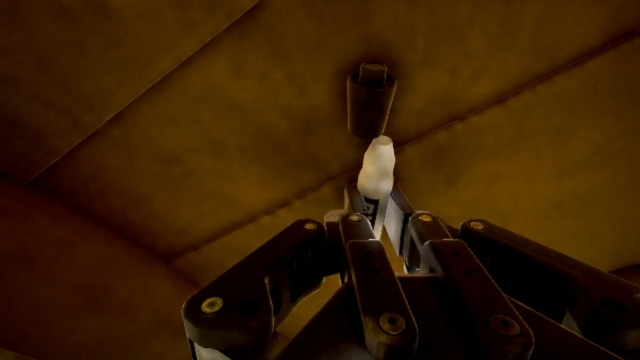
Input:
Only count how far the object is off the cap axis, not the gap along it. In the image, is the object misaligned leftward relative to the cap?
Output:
No

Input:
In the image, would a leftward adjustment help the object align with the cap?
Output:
Yes
